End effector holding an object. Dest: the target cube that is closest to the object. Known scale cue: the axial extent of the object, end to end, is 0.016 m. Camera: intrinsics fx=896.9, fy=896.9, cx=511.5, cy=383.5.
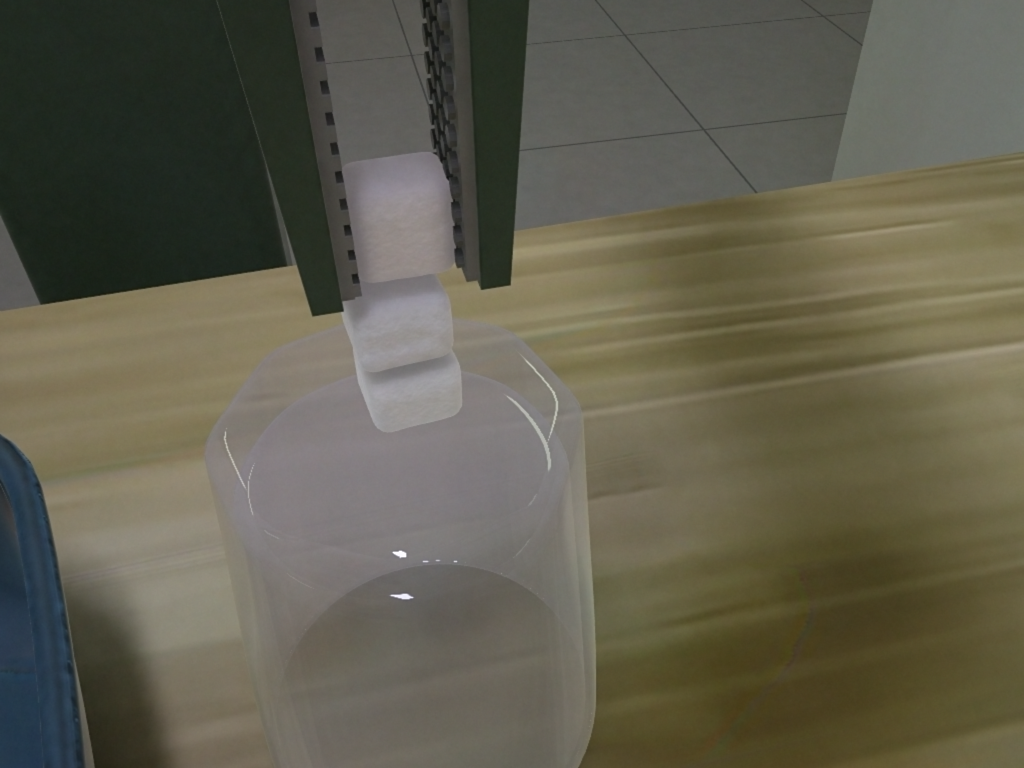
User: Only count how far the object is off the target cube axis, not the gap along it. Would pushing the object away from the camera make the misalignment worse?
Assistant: Yes

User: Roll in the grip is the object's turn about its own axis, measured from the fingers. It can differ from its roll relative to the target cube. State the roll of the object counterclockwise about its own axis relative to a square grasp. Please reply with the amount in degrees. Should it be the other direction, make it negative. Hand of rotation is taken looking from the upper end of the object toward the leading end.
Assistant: 1

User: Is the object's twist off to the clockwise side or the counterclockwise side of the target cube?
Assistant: clockwise

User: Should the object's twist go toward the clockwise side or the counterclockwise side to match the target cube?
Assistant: counterclockwise

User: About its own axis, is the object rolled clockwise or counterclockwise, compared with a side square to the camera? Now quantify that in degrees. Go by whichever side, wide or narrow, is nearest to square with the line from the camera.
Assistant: Counterclockwise, 6 degrees

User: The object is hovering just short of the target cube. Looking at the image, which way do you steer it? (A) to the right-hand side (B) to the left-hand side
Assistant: B

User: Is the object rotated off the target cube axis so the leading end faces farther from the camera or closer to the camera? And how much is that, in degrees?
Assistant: Farther, 1 degree

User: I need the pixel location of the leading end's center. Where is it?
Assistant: (403, 261)

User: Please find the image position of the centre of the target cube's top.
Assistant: (391, 280)

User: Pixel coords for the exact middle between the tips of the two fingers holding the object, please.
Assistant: (399, 240)

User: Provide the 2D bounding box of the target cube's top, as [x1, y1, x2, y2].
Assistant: [336, 246, 448, 316]

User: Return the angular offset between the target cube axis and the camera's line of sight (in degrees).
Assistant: 55 degrees

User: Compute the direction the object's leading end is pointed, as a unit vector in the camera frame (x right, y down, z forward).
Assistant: [0.01, 0.74, 0.67]

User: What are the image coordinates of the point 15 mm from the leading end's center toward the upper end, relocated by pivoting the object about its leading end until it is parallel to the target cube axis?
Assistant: (393, 177)

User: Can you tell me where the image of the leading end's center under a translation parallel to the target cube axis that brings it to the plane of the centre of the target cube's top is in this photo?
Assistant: (404, 275)
